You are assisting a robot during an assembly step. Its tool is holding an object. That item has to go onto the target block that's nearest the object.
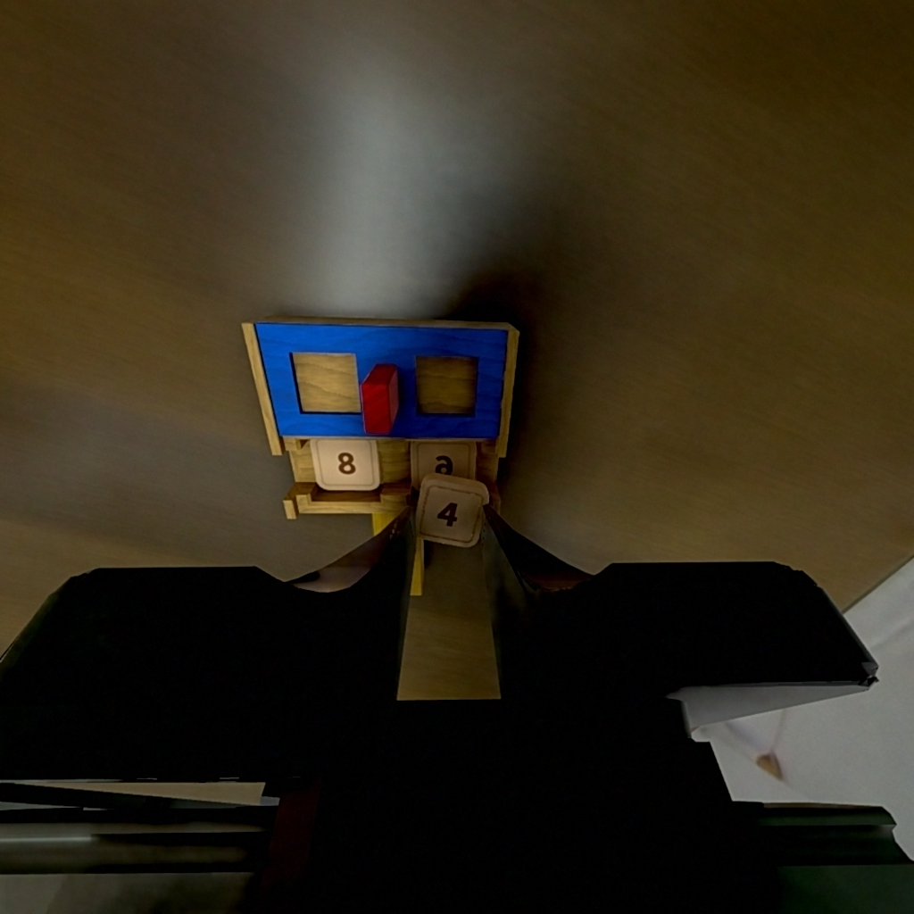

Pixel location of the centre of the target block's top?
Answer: (443, 466)
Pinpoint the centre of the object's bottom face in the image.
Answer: (450, 506)
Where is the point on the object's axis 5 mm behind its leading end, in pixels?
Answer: (450, 511)
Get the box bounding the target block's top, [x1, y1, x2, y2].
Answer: [409, 436, 477, 493]
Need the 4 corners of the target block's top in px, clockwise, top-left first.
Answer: (409, 436), (477, 437), (474, 493), (411, 493)
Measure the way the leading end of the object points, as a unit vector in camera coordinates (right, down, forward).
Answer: [-0.02, -0.31, 0.95]
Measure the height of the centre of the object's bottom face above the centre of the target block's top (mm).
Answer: 10 mm
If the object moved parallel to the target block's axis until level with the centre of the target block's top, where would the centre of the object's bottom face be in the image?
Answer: (450, 493)
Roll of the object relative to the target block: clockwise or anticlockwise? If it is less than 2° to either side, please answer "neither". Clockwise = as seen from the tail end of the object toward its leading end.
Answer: Clockwise
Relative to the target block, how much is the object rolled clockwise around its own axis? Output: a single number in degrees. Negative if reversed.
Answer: 11
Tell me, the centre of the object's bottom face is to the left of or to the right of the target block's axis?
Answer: Right
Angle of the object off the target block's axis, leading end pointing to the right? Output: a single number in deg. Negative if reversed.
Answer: 1
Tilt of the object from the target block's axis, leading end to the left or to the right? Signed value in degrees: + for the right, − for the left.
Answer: 1
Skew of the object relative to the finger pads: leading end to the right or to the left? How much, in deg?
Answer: Left, 1°
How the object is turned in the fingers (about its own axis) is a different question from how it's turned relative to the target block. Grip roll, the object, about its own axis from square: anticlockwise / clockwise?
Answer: Clockwise
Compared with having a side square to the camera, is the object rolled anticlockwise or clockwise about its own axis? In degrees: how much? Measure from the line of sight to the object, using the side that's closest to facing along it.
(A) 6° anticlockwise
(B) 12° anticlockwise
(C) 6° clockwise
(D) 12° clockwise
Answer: D
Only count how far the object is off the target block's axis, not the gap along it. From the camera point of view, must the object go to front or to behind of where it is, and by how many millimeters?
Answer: To front, 14 mm
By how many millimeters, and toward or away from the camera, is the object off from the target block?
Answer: 14 mm away from the camera.
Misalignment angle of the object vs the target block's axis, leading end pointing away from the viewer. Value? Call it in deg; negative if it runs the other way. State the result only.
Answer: 10
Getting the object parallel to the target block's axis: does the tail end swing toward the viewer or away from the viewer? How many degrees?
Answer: Away, 10°
